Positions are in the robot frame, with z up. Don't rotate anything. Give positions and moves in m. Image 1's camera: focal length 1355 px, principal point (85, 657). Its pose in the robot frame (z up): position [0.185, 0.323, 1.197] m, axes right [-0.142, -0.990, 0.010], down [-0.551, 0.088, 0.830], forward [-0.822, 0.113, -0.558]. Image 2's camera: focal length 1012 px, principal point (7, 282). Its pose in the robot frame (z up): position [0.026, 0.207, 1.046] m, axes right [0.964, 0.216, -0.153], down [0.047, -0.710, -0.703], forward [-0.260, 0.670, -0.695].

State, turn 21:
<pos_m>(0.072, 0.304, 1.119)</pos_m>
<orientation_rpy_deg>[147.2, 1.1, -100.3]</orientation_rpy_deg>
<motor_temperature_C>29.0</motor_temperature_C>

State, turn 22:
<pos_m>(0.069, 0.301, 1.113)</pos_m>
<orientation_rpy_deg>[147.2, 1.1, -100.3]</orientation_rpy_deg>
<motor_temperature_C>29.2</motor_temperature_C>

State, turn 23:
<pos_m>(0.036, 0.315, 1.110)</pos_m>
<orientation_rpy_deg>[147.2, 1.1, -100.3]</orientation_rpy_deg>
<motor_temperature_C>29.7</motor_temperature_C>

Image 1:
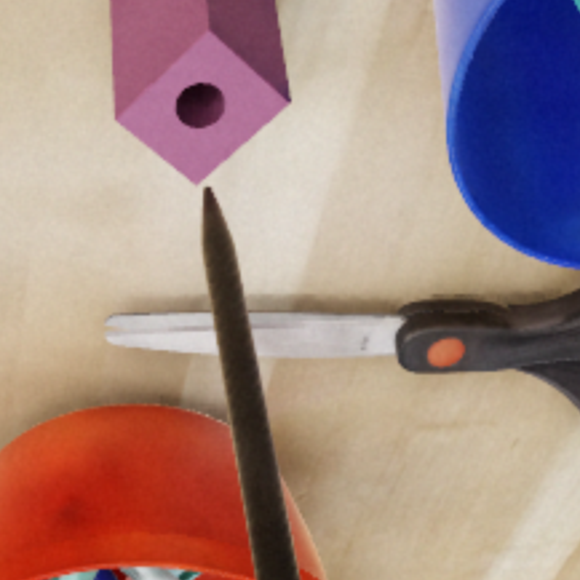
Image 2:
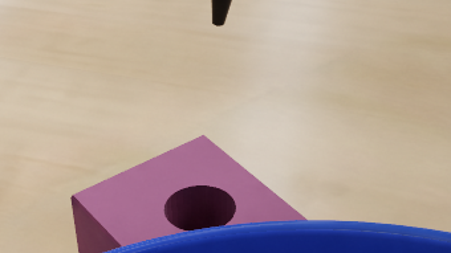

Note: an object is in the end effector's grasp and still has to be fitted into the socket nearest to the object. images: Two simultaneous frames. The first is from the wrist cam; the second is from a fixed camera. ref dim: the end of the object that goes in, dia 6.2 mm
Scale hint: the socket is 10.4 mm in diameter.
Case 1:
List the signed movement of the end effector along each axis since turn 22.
(-0.033, 0.014, -0.003)
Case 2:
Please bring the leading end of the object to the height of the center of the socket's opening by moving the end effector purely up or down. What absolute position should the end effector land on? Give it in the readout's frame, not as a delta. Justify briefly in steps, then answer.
Now at (0.036, 0.315, 1.110)
Move by (0.000, 0.000, -0.031)
x: 0.036 + 0.000 = 0.036
y: 0.315 + 0.000 = 0.315
z: 1.110 - 0.031 = 1.079
So: (0.036, 0.315, 1.079)
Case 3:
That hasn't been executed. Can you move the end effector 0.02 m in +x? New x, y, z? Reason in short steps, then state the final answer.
Now at (0.036, 0.315, 1.110)
Move by (0.020, 0.000, 0.000)
x: 0.036 + 0.020 = 0.056
y: 0.315 + 0.000 = 0.315
z: 1.110 + 0.000 = 1.110
So: (0.056, 0.315, 1.110)
